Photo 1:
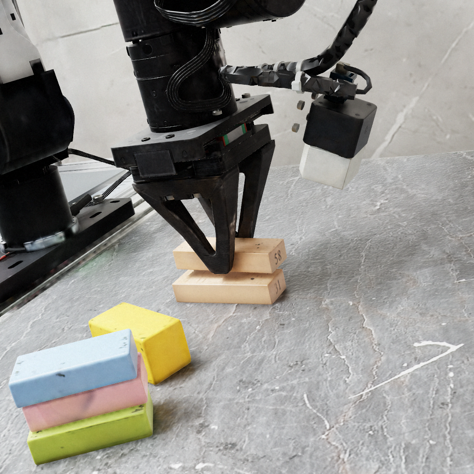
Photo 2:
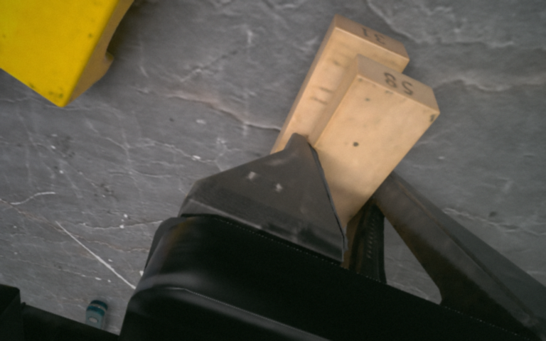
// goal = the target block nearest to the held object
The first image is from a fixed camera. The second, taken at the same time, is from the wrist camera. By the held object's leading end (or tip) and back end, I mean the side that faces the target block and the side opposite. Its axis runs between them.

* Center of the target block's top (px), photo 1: (226, 276)
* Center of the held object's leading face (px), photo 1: (231, 263)
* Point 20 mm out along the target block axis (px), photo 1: (219, 249)
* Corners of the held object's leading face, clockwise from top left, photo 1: (176, 269), (194, 254), (287, 258), (272, 273)
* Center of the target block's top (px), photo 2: (318, 140)
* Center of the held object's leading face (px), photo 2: (333, 161)
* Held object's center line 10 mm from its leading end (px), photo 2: (332, 180)
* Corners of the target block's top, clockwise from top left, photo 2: (334, 24), (412, 59), (307, 219), (251, 198)
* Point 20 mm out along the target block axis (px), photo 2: (315, 175)
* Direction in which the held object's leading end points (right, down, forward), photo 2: [0.16, -0.63, 0.76]
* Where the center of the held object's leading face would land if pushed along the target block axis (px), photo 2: (333, 151)
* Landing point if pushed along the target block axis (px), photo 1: (233, 272)
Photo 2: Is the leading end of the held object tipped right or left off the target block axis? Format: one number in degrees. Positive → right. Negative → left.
1
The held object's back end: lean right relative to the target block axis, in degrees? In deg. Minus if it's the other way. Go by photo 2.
-1
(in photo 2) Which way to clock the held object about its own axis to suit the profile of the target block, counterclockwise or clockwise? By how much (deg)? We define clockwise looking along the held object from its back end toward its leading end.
Counterclockwise, 1°
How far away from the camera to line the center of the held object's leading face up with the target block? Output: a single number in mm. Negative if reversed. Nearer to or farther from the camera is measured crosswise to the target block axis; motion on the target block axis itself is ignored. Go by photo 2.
-4.5
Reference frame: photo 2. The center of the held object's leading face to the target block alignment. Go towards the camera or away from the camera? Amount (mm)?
Towards, 4.5 mm
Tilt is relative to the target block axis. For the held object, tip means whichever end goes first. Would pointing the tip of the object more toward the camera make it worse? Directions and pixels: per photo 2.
Yes
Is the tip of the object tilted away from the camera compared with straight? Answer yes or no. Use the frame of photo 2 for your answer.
no
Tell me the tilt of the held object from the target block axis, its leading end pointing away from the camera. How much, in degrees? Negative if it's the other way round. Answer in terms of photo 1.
1
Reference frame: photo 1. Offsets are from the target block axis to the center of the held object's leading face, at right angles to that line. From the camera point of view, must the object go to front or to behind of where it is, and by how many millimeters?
To front, 4.6 mm
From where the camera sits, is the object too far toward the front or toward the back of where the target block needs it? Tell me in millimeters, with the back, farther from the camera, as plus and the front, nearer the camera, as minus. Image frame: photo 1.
+4.6 mm
